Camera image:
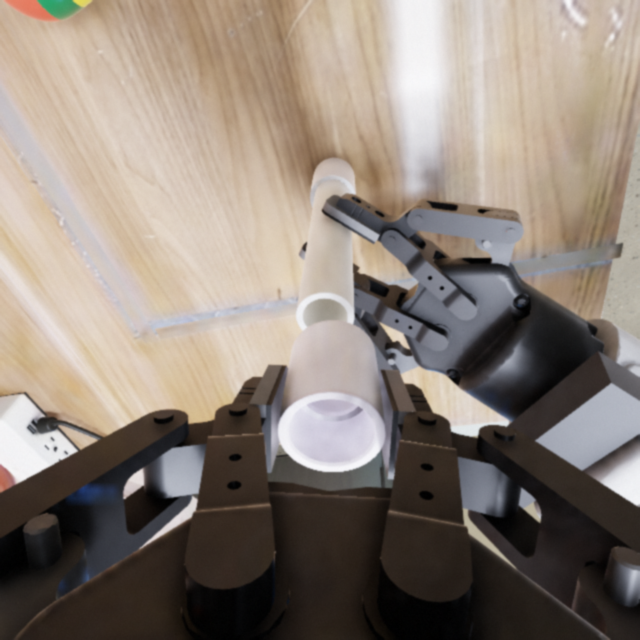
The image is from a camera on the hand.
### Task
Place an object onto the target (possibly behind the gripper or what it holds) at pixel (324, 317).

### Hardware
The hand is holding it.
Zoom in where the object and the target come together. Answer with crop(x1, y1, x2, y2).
crop(170, 180, 450, 460)
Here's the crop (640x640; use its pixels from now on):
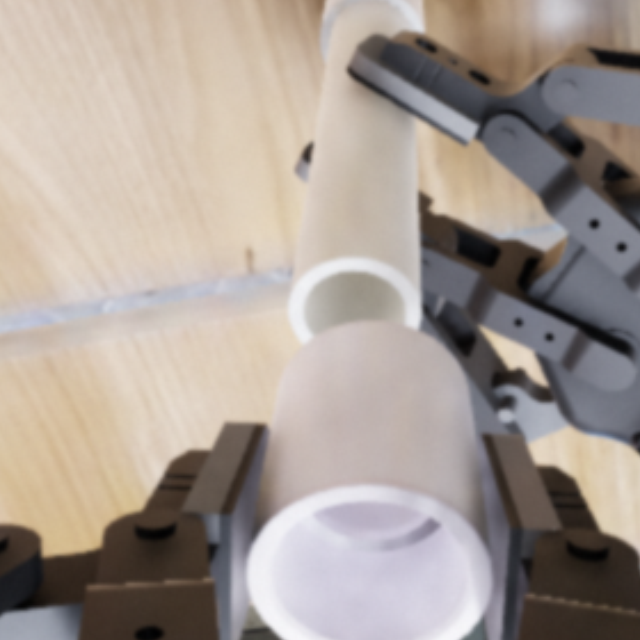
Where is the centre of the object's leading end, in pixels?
[373, 402]
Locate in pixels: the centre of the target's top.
[354, 314]
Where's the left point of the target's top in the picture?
[287, 310]
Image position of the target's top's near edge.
[356, 258]
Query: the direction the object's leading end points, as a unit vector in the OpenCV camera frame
[0.04, -0.49, 0.87]
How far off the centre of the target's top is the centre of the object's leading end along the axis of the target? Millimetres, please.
28.0 mm
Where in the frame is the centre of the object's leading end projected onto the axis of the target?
[347, 409]
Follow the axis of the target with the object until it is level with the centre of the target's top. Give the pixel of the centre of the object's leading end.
[376, 308]
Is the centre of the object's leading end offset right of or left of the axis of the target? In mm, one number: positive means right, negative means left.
4.4
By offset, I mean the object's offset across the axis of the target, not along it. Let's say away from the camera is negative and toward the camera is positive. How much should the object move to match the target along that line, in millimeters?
-1.8 mm
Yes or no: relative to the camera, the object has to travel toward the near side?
No
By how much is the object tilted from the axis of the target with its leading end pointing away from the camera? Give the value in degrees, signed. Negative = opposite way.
8
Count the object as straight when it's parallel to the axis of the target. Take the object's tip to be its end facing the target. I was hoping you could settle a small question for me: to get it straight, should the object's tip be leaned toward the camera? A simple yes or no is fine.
Yes
